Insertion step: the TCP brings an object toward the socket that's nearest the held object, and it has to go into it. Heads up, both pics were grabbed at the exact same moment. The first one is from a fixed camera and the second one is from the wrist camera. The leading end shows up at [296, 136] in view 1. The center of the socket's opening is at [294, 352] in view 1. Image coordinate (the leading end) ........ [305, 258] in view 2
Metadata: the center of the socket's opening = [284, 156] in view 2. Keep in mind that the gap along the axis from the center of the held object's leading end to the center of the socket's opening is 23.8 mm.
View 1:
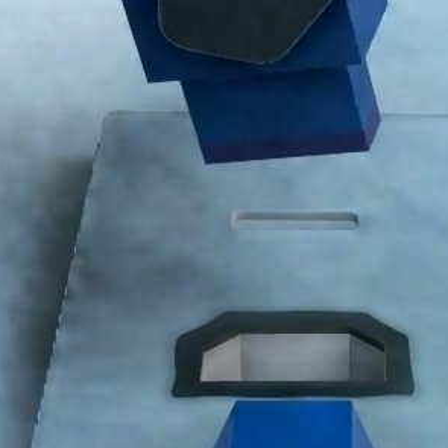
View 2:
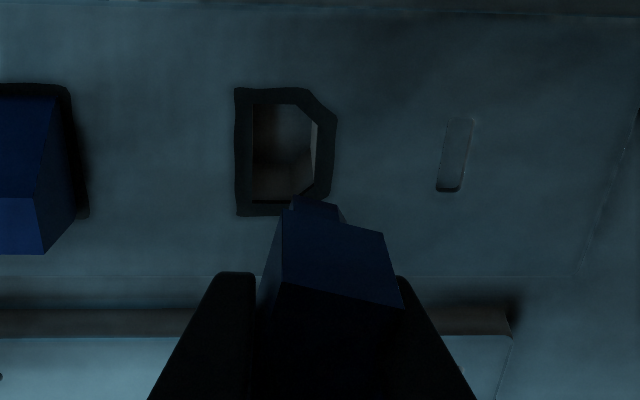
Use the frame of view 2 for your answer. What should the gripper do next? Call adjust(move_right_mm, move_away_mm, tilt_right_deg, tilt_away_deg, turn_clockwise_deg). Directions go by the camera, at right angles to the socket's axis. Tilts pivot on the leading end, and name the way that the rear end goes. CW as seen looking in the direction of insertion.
adjust(-2.1, -0.2, 1, 14, 0)

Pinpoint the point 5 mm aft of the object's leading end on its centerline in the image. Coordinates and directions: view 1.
[283, 92]

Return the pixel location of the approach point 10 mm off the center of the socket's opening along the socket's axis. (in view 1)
[295, 268]

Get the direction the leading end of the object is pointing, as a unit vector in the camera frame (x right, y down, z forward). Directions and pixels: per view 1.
[0.17, 0.85, 0.50]

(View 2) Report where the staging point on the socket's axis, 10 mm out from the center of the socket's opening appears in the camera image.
[286, 194]

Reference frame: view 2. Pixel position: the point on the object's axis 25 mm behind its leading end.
[311, 377]

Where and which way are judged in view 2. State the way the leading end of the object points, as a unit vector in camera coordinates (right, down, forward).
[-0.05, -0.39, 0.92]

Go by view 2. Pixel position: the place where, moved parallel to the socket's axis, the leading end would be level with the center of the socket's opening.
[297, 157]

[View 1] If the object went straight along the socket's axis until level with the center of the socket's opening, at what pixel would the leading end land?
[295, 341]
